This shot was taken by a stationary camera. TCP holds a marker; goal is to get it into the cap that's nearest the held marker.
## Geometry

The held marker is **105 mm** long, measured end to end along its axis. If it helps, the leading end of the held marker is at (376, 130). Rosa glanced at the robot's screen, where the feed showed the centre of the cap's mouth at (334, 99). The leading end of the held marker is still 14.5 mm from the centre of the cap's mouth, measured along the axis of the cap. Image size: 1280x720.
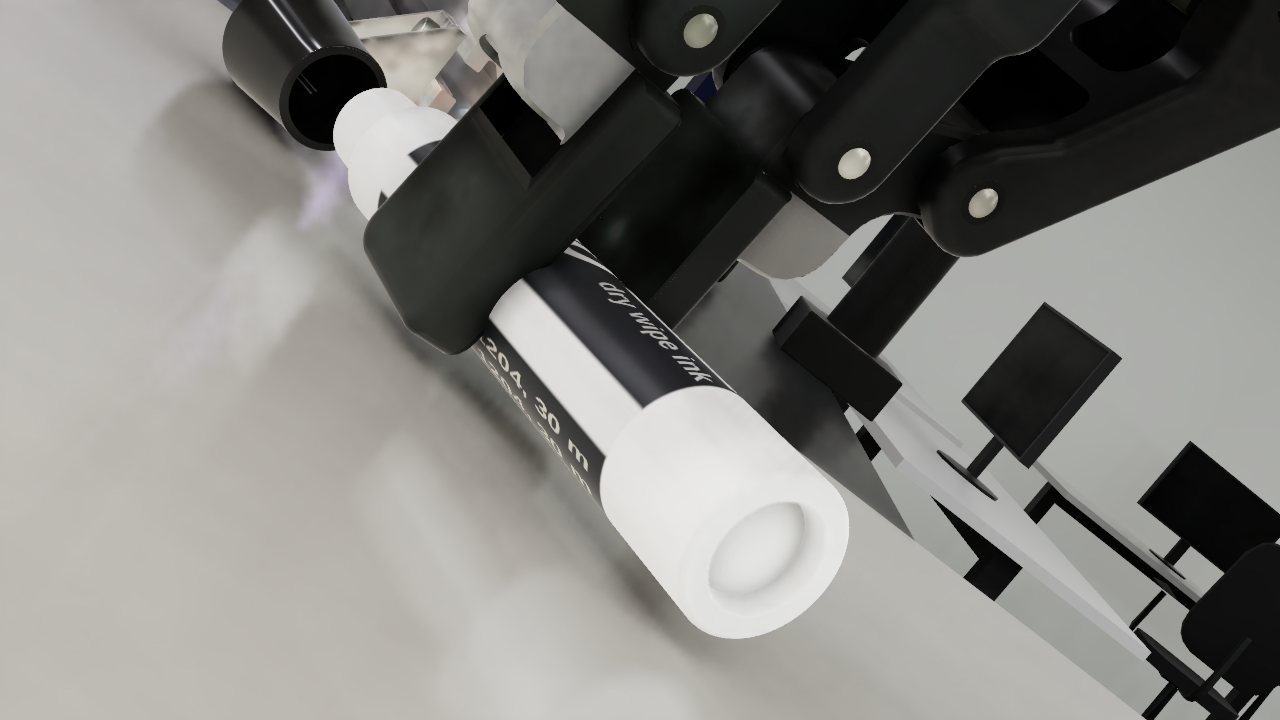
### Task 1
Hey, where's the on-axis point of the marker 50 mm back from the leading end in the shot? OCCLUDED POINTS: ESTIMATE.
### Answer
(529, 298)
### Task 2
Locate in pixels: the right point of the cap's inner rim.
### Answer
(380, 90)
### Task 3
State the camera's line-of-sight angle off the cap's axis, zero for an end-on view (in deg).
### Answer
29°
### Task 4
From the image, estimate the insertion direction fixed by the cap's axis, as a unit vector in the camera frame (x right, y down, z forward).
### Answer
[-0.44, -0.47, 0.76]
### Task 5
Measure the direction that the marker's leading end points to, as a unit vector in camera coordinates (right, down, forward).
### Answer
[-0.45, -0.47, 0.76]
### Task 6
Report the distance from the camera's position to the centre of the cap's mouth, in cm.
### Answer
29.4 cm
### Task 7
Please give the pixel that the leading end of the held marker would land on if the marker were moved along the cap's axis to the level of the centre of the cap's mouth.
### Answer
(340, 89)
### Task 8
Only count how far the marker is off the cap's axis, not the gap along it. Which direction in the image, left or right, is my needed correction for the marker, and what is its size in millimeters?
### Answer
Left, 0.9 mm
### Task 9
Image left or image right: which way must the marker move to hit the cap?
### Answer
Image left
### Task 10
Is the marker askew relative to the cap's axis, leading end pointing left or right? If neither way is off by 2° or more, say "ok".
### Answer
ok
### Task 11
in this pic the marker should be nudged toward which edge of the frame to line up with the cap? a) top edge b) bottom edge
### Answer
b
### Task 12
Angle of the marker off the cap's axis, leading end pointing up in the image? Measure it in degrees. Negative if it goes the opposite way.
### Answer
0
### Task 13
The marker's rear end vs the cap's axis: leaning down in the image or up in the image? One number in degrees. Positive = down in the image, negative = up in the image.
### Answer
0
